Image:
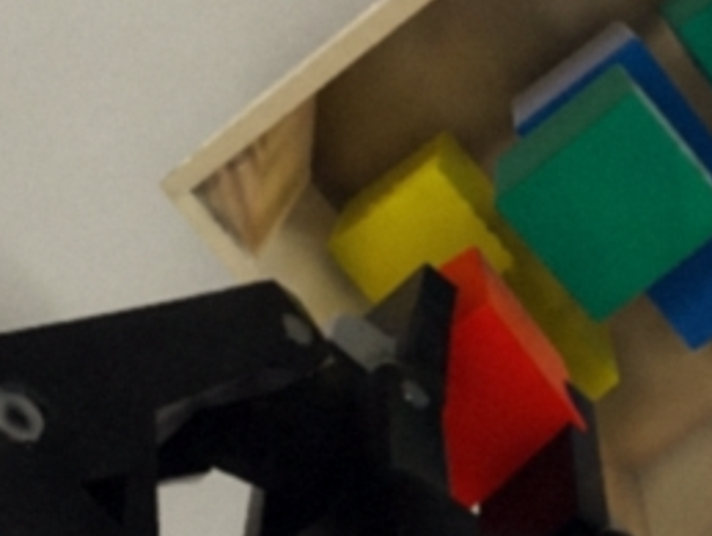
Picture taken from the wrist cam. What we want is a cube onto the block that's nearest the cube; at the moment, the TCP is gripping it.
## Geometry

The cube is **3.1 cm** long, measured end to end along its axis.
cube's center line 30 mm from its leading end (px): (467, 418)
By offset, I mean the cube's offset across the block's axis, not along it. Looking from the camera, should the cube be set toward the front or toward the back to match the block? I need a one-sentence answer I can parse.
It should be set toward the back.
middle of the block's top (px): (474, 319)
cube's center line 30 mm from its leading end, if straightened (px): (447, 421)
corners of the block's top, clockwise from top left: (322, 247), (437, 162), (622, 382), (508, 457)
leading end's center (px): (456, 343)
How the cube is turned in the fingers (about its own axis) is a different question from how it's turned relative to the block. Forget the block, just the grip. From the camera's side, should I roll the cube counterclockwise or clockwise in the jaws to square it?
counterclockwise
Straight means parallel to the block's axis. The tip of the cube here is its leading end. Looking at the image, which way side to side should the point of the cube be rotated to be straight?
Right
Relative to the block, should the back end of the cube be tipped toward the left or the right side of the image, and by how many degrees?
Toward the left side, 6 degrees
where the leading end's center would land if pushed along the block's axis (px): (460, 306)
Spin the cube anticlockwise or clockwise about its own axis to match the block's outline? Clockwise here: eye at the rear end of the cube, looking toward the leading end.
anticlockwise
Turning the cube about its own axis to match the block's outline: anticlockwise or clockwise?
anticlockwise
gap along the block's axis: 17.8 mm
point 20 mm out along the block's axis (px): (471, 361)
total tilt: 6 degrees
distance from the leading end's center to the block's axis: 3.9 mm
